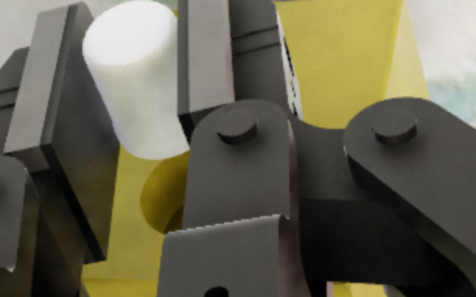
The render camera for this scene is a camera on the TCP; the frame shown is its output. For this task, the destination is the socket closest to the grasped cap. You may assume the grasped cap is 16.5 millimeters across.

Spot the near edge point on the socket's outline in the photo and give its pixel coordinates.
x=218, y=229
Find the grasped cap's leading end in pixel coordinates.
x=167, y=119
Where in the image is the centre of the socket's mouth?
x=198, y=187
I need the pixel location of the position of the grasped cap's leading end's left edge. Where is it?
x=119, y=141
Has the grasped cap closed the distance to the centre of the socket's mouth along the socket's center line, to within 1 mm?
no
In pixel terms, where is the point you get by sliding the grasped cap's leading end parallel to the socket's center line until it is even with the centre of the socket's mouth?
x=205, y=201
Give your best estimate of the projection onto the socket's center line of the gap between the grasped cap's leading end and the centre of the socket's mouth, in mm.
20.2 mm
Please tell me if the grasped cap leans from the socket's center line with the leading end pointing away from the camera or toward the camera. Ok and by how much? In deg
away, 3°
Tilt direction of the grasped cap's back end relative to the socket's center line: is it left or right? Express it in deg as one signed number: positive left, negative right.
0
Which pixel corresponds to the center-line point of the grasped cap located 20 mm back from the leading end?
x=126, y=29
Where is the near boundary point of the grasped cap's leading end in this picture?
x=183, y=153
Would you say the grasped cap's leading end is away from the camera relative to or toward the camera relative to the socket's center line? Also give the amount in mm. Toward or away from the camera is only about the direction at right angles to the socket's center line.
toward, 3.6 mm
